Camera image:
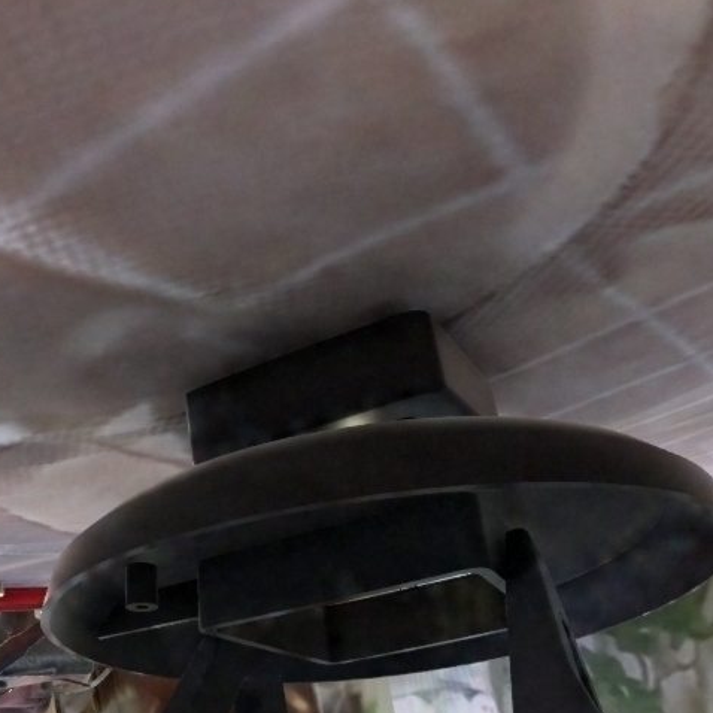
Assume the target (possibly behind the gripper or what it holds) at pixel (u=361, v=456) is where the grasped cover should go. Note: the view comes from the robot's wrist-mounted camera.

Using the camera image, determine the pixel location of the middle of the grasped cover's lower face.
(378, 558)

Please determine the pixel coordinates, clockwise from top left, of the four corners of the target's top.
(182, 469), (442, 384), (511, 447), (308, 504)

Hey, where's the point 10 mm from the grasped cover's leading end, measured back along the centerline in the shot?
(384, 608)

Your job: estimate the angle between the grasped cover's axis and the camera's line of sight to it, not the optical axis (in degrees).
72.5°

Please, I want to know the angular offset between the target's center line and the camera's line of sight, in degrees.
74.2°

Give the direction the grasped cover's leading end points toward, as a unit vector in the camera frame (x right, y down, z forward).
[-0.12, -0.91, 0.39]

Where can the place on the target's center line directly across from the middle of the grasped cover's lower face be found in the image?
(379, 547)

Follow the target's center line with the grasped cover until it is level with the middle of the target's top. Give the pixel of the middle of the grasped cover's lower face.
(362, 475)

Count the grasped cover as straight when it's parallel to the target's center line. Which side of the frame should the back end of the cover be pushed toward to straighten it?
Right

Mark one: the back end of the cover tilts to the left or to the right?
left

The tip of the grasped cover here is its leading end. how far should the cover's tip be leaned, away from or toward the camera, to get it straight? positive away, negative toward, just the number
-9.4°

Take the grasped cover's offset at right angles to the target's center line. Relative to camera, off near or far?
Far

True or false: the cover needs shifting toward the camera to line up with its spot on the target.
True

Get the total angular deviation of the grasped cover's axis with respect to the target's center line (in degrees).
10.1°
